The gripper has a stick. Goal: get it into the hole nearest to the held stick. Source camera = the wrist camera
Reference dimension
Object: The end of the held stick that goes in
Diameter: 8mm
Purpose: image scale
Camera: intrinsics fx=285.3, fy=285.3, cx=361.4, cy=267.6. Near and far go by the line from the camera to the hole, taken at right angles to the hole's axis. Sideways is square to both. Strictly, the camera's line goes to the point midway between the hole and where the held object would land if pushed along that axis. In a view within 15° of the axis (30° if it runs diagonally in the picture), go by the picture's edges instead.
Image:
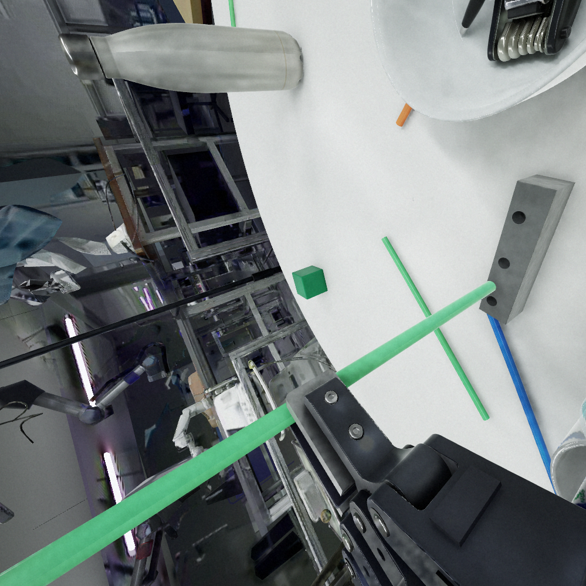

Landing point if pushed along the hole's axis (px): (515, 270)
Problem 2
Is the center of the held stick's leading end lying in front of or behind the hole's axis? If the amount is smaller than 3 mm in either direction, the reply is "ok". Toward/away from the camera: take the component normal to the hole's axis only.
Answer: In front
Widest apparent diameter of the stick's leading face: 12 px
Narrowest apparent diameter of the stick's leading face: 10 px
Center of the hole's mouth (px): (503, 263)
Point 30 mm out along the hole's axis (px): (481, 276)
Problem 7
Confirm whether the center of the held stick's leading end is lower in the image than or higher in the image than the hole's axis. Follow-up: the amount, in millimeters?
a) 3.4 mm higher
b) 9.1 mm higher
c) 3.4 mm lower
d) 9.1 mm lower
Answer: d
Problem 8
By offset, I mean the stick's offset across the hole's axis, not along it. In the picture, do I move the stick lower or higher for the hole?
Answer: Move it higher in the picture.
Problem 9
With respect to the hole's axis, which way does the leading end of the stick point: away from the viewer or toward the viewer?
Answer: Away
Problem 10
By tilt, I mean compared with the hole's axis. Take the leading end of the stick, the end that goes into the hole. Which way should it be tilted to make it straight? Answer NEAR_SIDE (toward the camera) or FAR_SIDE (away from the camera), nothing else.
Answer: NEAR_SIDE
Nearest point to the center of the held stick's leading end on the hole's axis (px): (478, 278)
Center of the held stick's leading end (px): (490, 286)
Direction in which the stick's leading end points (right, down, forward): [0.76, -0.28, 0.58]
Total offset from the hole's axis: 9.9 mm
